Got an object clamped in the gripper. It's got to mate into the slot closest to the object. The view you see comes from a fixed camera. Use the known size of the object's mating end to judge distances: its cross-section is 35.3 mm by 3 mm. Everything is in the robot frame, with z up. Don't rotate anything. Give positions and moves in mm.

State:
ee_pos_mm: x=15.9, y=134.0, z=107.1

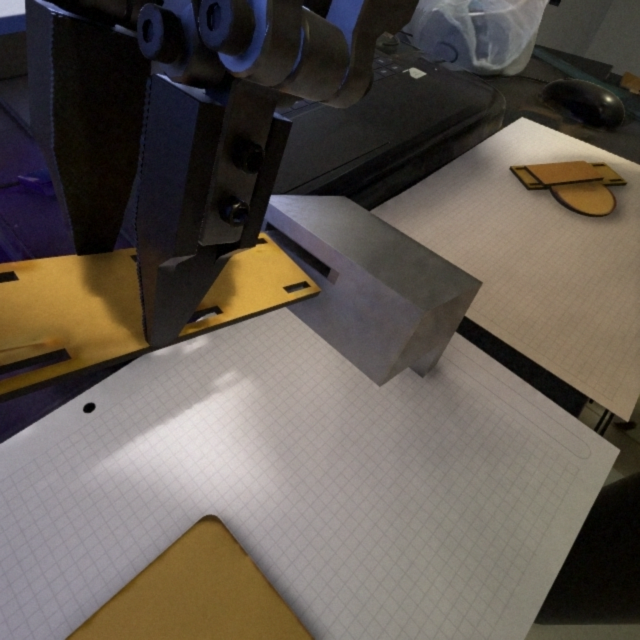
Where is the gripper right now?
x=15.9, y=134.0, z=107.1
